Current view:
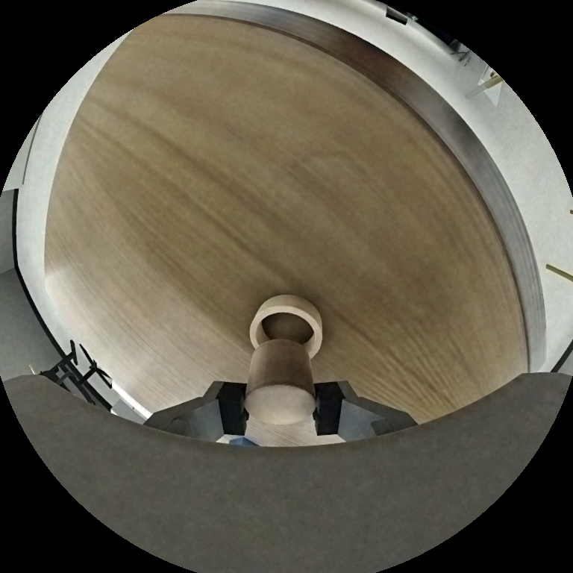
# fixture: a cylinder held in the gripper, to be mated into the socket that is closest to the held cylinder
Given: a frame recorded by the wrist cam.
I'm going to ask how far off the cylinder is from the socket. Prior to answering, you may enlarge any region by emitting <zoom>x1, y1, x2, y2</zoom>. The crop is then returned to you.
<zoom>210, 260, 370, 420</zoom>
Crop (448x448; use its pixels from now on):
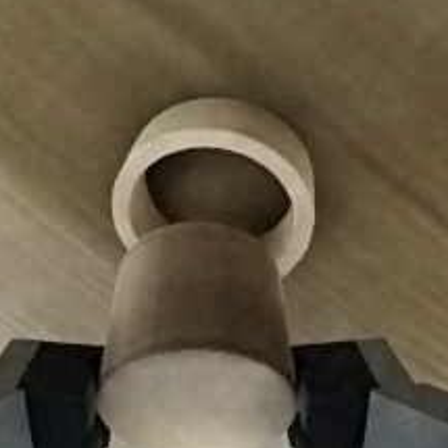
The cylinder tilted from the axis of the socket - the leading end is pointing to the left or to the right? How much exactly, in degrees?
8° left
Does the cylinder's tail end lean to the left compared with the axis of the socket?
no
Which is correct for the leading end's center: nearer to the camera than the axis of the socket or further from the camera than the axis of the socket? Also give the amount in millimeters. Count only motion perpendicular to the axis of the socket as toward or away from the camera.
4.2 mm further
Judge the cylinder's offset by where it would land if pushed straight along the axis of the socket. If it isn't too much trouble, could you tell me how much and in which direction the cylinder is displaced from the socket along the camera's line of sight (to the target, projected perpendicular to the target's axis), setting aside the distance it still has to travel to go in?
4.2 mm away from the camera
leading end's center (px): [198, 283]
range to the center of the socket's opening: 11.4 cm
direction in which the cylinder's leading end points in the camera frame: [-0.01, -0.37, 0.93]
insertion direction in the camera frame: [0.13, -0.36, 0.93]
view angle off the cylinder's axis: 42°
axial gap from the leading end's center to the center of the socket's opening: 13.8 mm
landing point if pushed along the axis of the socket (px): [209, 237]
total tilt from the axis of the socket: 8°
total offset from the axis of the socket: 4.2 mm
